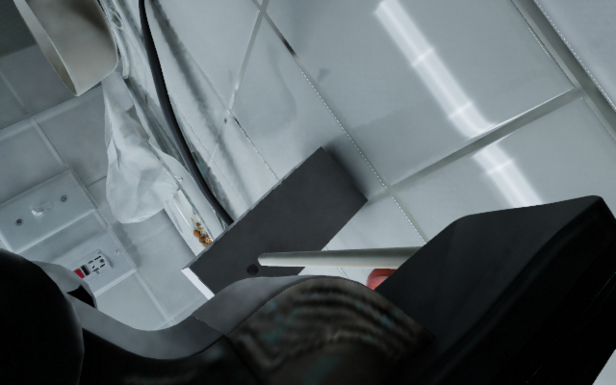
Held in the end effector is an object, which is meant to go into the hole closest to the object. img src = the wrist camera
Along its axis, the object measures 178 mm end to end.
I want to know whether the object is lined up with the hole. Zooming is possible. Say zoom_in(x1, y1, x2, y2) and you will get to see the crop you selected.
zoom_in(200, 200, 300, 300)
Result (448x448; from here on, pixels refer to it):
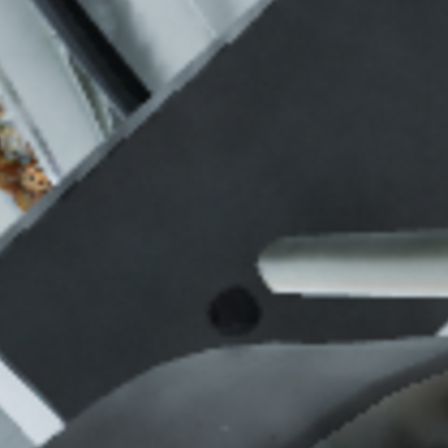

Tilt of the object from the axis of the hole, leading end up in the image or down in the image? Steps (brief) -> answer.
Leading end at (284, 264)
30 mm back along its center line: (395, 263)
If it were straight, that would be at (389, 242)
The difference has a component of 20.7 px down in the image
At about 13.93 px/mm, that's 20.7 / 13.93 = 1.5 mm
Its back end leans asin(1.5 / 30) = 3° that way, so its leading end points up in the image
Answer: up

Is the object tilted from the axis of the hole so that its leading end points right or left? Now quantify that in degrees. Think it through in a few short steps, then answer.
Leading end at (284, 264)
30 mm back along its center line: (395, 263)
If it were straight, that would be at (389, 242)
The difference has a component of 6.6 px right
At about 13.16 px/mm, that's 6.6 / 13.16 = 0.5 mm
Its back end leans asin(0.5 / 30) = 1° that way, so its leading end points left
Answer: left, 1°

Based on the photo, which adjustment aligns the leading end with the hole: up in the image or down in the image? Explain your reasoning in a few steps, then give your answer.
Leading end at (284, 264), hole at (234, 312)
Gap along the axis ≈ 32.4 mm
Pushed straight in, it lands at (204, 281)
Its miss has a component of 30.7 px up in the image
Scale that way ≈ 9.93 px/mm
Offset = 30.7 / 9.93 = 3.1 mm
Answer: down

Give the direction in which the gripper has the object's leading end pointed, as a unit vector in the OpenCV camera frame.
[-0.36, 0.14, 0.92]

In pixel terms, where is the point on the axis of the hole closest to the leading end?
(320, 301)

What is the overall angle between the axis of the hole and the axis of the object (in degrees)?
3°
